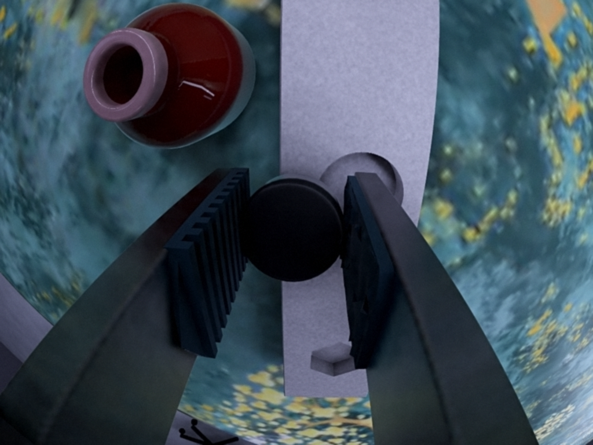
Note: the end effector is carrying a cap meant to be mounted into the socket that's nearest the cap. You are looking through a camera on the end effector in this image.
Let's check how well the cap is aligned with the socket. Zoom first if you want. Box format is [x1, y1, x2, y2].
[140, 30, 460, 350]
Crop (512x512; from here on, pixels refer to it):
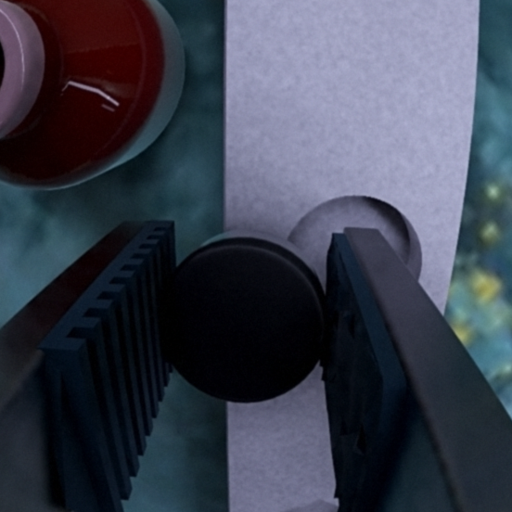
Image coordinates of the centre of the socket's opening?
(353, 266)
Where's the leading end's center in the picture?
(247, 304)
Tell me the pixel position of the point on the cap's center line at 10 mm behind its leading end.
(243, 319)
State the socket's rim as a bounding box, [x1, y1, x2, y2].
[281, 195, 422, 329]
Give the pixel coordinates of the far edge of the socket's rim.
(358, 329)
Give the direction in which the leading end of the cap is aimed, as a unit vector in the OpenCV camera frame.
[0.05, -0.23, 0.97]
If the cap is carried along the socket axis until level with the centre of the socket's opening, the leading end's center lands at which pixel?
(249, 287)
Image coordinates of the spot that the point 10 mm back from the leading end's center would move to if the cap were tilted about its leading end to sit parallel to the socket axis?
(244, 332)
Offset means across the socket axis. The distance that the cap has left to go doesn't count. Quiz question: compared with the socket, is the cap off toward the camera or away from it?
Away from it
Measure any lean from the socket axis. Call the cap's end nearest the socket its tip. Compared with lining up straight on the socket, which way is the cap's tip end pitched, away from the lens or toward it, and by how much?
Away from the lens, 12°
